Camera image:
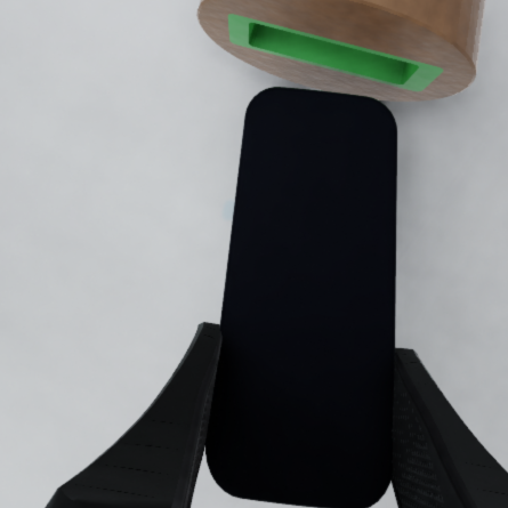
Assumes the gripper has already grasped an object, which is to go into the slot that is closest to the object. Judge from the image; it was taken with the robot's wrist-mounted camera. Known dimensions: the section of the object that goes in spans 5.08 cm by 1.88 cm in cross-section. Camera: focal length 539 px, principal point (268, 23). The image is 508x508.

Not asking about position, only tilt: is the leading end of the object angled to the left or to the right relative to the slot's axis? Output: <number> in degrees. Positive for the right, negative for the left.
-9
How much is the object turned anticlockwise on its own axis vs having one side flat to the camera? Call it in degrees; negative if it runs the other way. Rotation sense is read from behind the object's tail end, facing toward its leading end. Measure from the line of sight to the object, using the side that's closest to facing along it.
-7
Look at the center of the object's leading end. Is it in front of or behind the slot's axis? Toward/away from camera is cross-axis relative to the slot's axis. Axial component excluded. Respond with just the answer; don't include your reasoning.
Behind
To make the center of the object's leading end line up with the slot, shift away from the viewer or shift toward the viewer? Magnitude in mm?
14 mm toward
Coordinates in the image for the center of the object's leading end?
(320, 95)
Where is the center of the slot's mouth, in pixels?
(328, 55)
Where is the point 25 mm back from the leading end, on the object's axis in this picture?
(315, 169)
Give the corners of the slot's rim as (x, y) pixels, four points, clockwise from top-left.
(247, 21), (421, 66), (402, 85), (248, 45)
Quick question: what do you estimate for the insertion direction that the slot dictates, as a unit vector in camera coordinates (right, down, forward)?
[0.26, -0.90, 0.35]
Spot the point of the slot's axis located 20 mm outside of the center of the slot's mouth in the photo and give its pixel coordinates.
(315, 112)
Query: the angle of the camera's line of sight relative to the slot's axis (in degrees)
71
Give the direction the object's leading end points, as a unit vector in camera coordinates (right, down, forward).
[0.10, -0.92, 0.38]
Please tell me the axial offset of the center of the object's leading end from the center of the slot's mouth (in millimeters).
11
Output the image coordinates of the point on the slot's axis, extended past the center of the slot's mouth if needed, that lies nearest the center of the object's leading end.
(321, 85)
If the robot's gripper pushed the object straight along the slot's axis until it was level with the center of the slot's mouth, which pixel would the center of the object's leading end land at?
(327, 67)
